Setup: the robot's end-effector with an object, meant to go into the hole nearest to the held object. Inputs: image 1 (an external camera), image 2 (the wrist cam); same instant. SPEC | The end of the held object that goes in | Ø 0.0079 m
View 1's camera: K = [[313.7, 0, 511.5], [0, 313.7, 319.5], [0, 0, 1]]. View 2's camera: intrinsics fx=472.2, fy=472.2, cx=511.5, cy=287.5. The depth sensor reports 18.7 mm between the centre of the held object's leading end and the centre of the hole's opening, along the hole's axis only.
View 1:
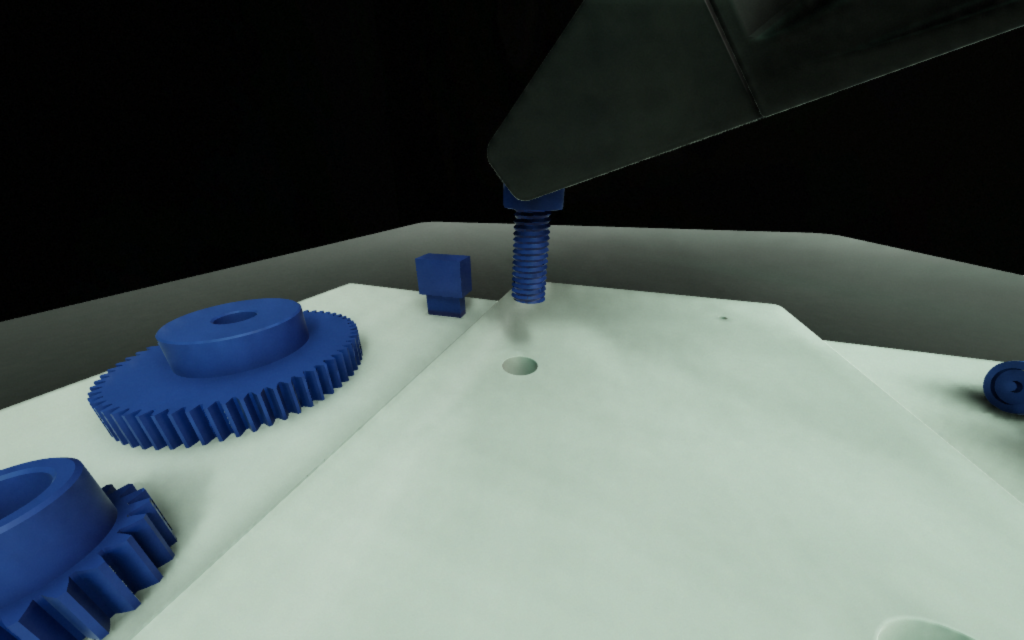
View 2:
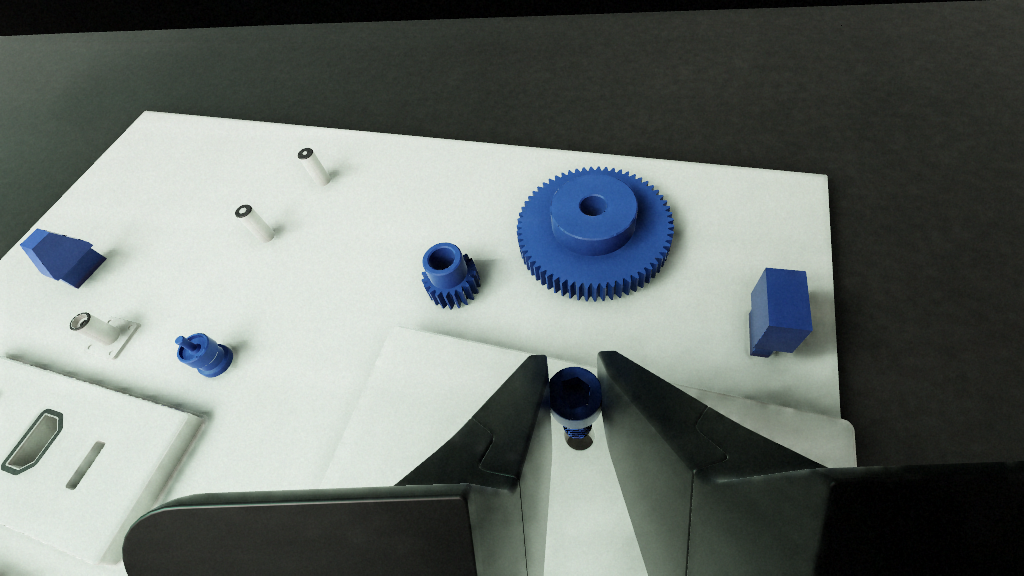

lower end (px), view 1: [528, 297]
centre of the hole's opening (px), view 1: [519, 364]
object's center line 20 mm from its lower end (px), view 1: [532, 207]
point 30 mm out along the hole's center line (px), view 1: [521, 249]
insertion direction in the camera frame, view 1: [0.00, 0.91, 0.40]
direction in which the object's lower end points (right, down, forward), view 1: [-0.03, 0.91, 0.41]
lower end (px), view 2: [577, 423]
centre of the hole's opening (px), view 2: [579, 434]
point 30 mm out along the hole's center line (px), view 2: [577, 404]
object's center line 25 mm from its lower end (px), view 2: [574, 396]
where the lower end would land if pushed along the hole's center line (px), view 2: [578, 440]
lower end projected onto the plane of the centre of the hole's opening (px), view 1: [526, 366]
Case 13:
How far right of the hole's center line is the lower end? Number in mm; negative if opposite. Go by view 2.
0
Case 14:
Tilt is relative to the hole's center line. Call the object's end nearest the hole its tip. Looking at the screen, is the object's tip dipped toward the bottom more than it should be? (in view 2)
No
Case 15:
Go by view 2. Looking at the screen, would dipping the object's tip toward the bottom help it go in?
Yes
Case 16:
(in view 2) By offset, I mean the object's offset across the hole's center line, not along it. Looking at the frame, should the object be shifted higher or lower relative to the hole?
Higher
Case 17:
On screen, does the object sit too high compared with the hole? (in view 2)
No
